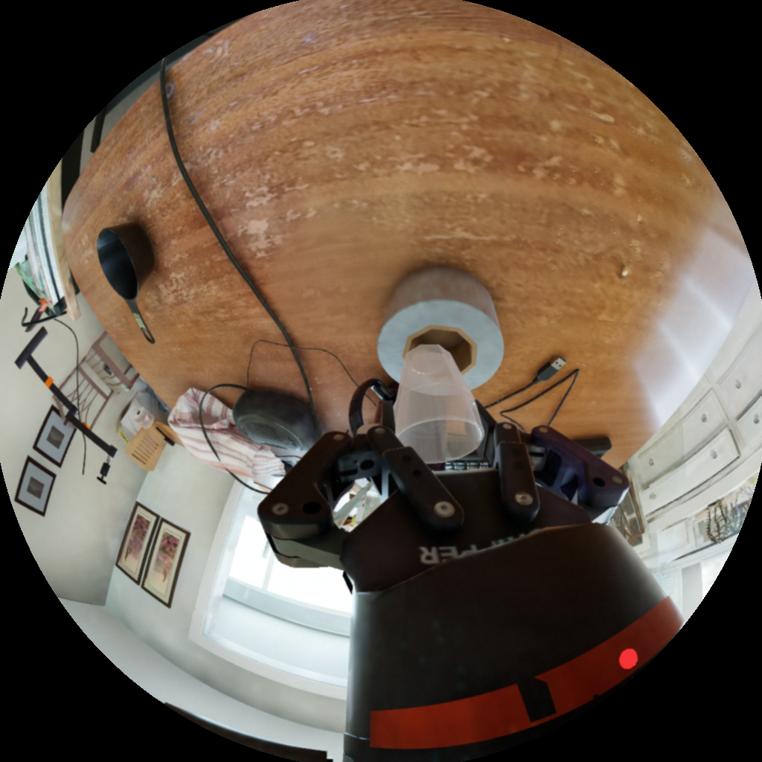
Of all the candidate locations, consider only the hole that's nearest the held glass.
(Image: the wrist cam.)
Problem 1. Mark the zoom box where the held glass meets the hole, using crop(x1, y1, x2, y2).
crop(360, 290, 540, 470)
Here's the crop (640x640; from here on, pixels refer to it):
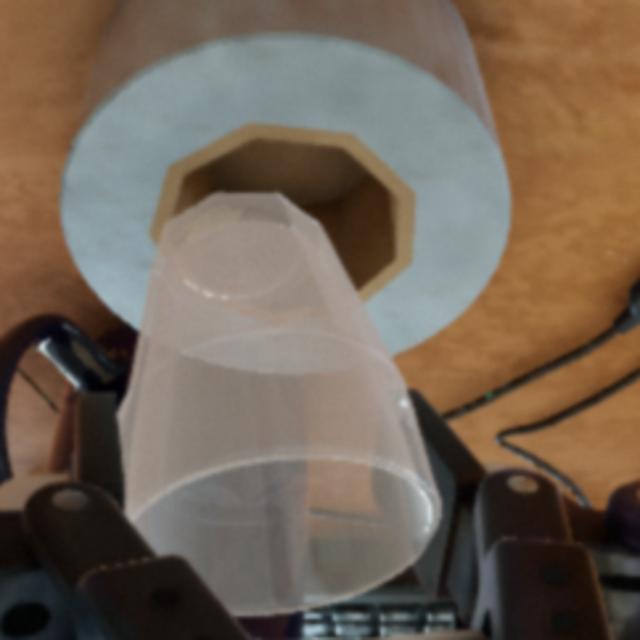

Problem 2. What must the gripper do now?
Swing the held glass's rear end 9° left, pivoting on its leading end. Move the held glass 8.9 mm right and 1.6 mm away from the camera. Then push it straight in.
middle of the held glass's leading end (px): [238, 253]
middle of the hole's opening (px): [284, 231]
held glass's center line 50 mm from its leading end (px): [269, 471]
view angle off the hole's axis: 43°
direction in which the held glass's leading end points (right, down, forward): [0.01, -0.74, 0.67]
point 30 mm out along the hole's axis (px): [281, 345]
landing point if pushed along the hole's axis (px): [240, 223]
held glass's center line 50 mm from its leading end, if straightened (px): [220, 472]
